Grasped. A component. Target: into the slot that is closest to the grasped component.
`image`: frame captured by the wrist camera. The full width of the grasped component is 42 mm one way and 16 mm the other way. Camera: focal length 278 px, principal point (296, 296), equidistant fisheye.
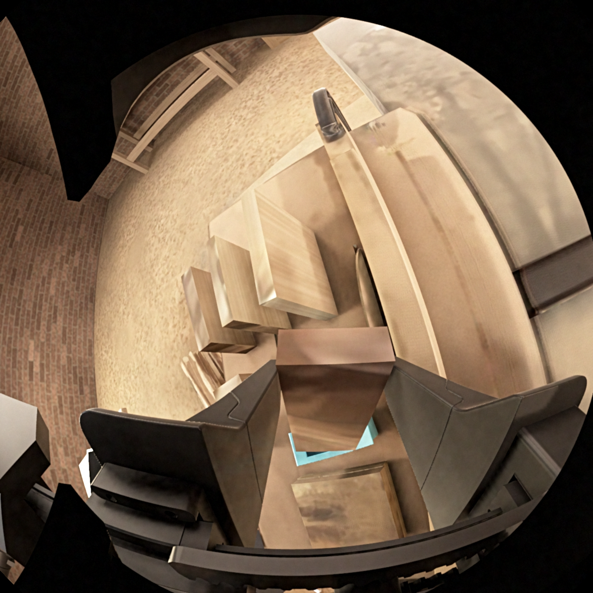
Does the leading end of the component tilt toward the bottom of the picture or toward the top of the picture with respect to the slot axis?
down
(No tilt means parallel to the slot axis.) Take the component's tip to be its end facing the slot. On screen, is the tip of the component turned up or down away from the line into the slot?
down
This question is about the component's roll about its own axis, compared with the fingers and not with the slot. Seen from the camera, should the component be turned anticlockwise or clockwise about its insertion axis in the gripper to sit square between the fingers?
Anticlockwise
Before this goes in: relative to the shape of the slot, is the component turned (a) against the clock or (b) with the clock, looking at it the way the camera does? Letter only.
b
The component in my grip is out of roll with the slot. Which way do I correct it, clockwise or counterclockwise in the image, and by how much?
Counterclockwise, by 15°.
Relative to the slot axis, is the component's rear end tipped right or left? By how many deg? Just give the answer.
right, 1 deg
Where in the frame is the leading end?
(325, 441)
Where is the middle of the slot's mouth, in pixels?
(329, 441)
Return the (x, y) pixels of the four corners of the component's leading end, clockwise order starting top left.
(296, 431), (353, 429), (355, 450), (295, 451)
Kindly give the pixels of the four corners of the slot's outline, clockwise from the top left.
(301, 439), (351, 425), (356, 443), (306, 457)
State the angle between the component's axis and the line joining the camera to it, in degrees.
17 deg
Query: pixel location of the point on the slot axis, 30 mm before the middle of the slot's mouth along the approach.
(330, 442)
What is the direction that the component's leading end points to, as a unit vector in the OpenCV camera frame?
[0.06, 0.72, 0.69]
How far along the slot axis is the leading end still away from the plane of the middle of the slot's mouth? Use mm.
Can't tell exactly when looking along the axis: about 26 to 52 mm. A look from the side would settle it.
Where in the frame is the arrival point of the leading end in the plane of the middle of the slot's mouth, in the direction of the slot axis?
(324, 440)
